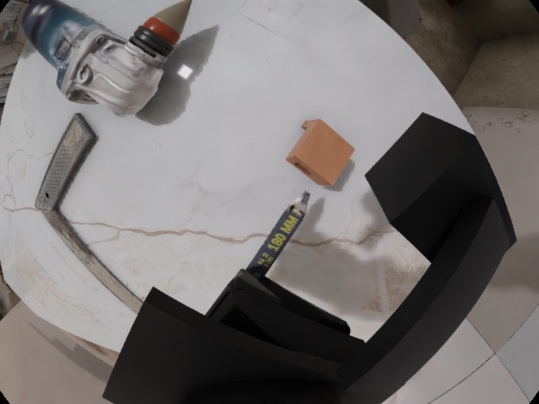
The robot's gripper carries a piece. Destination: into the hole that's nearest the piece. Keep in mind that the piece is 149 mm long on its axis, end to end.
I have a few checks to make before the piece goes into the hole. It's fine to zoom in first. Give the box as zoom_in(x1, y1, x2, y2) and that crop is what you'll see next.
zoom_in(270, 140, 380, 250)
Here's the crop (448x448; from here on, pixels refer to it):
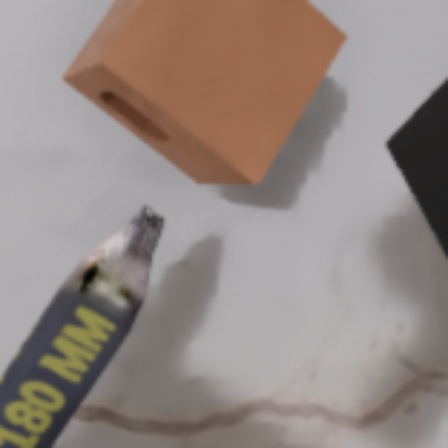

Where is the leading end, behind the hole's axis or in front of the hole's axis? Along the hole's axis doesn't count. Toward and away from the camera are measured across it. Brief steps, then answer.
Leading end at (155, 212), hole at (133, 116)
Gap along the axis ≈ 14.0 mm
Pushed straight in, it lands at (200, 143)
Its miss has a component of 14.5 px toward the viewer
Scale that way ≈ 1.58 px/mm
Offset = 14.5 / 1.58 = 9.2 mm
Final answer: In front

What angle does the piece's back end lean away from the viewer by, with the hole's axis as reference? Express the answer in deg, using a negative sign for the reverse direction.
2

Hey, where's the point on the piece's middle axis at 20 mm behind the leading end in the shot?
(88, 315)

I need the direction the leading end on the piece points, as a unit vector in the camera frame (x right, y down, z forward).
[0.55, -0.84, 0.02]

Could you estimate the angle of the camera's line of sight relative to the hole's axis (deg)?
75 degrees

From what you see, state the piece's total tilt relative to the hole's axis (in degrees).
2 degrees
